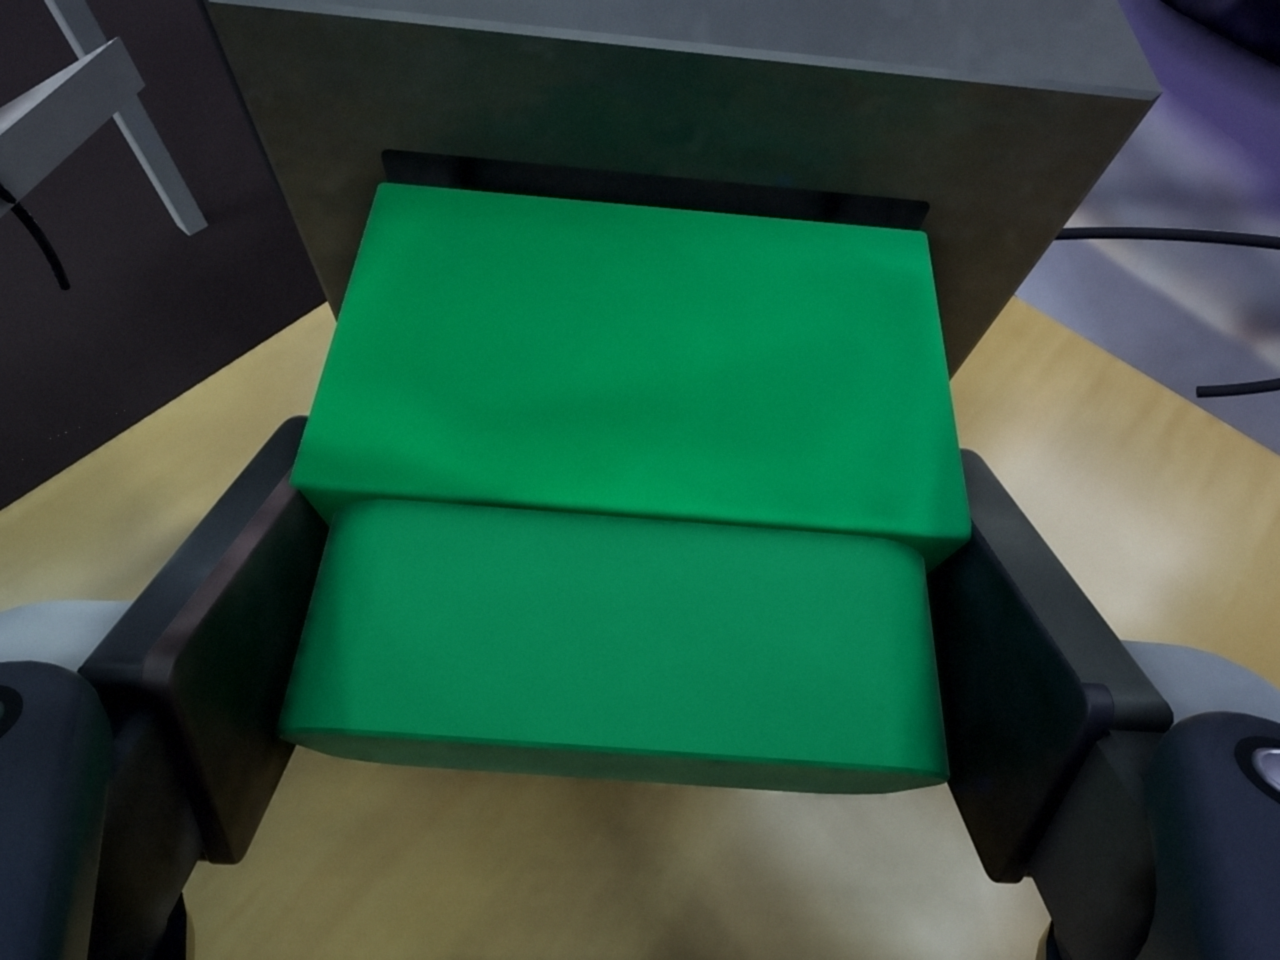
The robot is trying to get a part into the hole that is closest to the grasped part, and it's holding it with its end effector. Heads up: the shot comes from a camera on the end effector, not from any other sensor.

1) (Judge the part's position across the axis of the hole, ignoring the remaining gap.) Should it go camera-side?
No.
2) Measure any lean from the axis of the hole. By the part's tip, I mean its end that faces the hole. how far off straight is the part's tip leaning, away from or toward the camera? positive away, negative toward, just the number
-3°
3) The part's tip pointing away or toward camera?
toward
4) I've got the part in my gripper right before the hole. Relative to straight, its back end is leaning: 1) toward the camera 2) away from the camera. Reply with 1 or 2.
2
